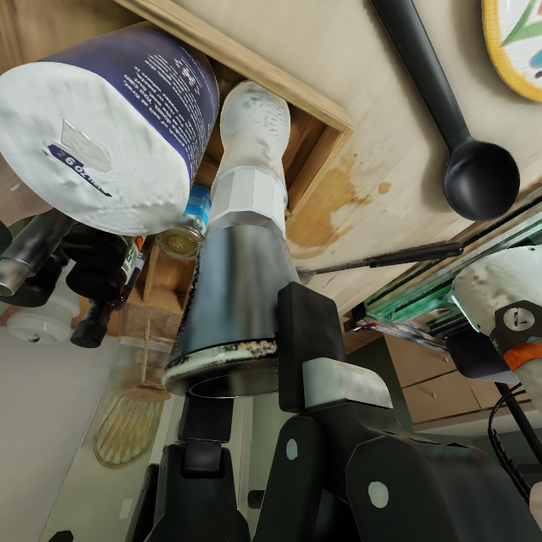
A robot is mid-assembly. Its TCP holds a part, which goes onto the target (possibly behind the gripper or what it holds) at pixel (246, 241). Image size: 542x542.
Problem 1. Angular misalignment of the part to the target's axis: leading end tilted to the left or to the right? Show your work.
Leading end at (244, 257)
50 mm back along its center line: (250, 354)
If it were straight, that would be at (236, 351)
The difference has a component of 15.0 px to the right
At about 2.52 px/mm, that's 15.0 / 2.52 = 6.0 mm
Its tail end leans asin(6.0 / 50) = 7° that way, so its leading end points to the left
Final answer: left

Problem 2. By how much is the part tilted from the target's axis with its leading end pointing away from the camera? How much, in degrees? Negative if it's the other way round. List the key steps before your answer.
If it were straight, the part would be seen about 47° from end-on
It's seen about 52° from end-on
Its tail end leans 52 - 47 = 5° further from the camera, so its leading end points nearer to the camera
Final answer: -5

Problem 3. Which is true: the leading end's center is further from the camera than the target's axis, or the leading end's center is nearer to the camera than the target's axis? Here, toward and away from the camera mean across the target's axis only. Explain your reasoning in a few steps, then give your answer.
Leading end at (244, 257), target at (246, 241)
Gap along the axis ≈ 5.3 mm
Pushed straight on, it lands at (244, 250)
Its miss has a component of 8.9 px further from the camera
Scale that way ≈ 1.37 px/mm
Offset = 8.9 / 1.37 = 6.5 mm
Final answer: further

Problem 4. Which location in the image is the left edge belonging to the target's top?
(204, 237)

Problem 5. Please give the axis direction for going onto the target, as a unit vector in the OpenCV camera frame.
[-0.01, -0.77, 0.64]

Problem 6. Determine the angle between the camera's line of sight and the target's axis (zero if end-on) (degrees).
43°
